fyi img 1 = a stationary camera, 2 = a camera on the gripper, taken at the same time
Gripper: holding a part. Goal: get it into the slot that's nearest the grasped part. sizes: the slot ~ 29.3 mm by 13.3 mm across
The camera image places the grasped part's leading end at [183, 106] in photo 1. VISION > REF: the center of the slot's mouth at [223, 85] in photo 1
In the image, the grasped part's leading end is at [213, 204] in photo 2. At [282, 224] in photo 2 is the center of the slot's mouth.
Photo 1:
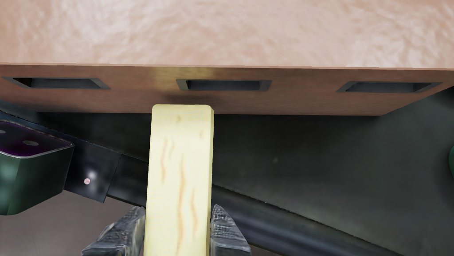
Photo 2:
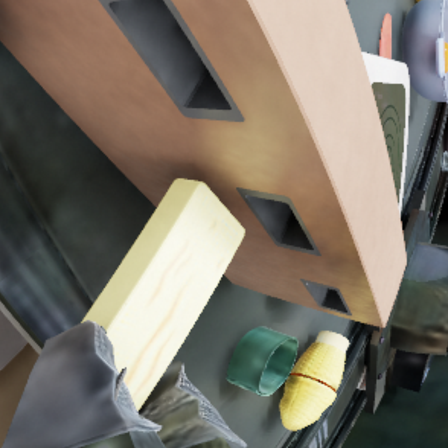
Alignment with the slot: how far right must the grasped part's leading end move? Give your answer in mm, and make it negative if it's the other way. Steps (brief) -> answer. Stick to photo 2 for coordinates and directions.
Leading end at [213, 204], slot at [282, 224]
Gap along the axis ≈ 5.8 mm
Pushed straight in, it lands at [222, 186]
Its miss has a component of 70.0 px left
Scale that way ≈ 3.54 px/mm
Offset = 70.0 / 3.54 = 19.8 mm
Answer: +19.8
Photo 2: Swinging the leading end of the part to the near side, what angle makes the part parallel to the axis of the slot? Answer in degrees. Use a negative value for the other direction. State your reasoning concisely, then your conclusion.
If it were straight, the part would be seen about 71° from end-on
It's seen about 71° from end-on
Its back end leans 71 - 71 = 0°
Answer: 0
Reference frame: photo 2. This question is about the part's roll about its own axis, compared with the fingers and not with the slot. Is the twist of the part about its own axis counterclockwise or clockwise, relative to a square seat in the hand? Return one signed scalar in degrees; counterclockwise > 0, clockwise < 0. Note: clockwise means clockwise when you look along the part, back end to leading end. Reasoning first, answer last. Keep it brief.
Across its leading end, its midline runs from [201, 201] to [226, 206]
Square in the fingers, that would run from [200, 200] to [227, 208]
So it's rolled about 8° counterclockwise
Answer: +8
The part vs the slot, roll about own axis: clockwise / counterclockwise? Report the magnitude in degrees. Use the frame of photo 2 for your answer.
6° counterclockwise
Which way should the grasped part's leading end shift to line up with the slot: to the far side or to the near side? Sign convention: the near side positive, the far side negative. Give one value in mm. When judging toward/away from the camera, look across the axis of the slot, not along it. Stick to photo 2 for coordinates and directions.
-7.6
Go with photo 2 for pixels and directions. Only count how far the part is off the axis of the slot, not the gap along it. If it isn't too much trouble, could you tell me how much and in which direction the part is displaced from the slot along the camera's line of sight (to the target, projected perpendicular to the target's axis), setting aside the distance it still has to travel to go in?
7.6 mm toward the camera
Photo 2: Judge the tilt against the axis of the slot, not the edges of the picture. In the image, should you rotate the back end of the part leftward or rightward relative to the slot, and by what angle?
Rightward, 2°
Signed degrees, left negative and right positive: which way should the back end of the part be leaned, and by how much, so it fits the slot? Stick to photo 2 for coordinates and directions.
+2°
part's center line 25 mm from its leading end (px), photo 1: [181, 164]
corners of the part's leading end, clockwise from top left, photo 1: [152, 103], [211, 104], [214, 108], [158, 108]
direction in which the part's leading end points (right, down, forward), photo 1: [0.03, -0.99, 0.13]
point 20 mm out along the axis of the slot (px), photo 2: [252, 287]
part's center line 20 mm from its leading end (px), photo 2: [176, 267]
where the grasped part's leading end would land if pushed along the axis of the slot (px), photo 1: [184, 93]
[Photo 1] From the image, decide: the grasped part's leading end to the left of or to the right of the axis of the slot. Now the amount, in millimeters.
16.3 mm left
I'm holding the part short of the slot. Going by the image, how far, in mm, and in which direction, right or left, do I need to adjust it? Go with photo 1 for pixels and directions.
16.3 mm, right
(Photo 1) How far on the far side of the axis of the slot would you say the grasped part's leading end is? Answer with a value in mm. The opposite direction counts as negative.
+13.6
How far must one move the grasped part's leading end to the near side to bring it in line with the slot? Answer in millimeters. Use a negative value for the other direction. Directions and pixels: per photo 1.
+13.6
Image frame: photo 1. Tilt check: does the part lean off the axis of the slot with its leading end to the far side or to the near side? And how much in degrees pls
1° to the near side
